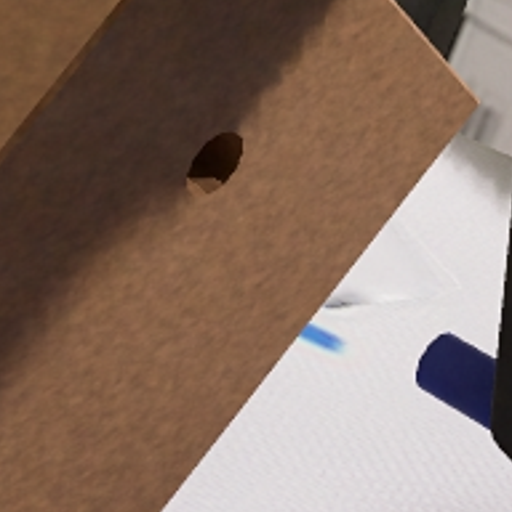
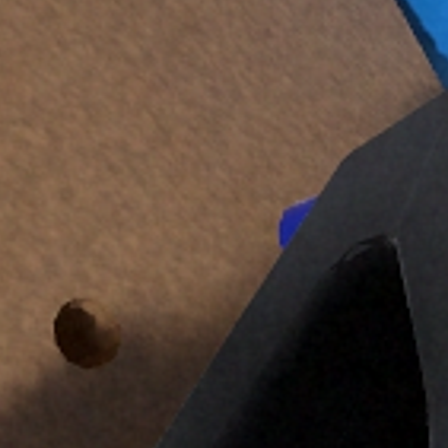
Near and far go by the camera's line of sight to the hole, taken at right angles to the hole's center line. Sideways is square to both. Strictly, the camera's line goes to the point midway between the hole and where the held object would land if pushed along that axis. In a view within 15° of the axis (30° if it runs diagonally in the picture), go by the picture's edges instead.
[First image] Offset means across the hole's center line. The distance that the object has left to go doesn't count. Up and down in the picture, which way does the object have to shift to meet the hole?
Up
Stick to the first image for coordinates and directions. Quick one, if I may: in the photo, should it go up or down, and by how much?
Up, 2 mm
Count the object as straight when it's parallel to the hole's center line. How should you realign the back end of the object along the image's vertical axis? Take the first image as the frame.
Tilt it down
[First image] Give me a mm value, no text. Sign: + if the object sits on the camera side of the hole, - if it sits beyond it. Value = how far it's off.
1
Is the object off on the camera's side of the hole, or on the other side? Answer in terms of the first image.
the camera's side
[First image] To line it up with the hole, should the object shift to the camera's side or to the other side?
the other side
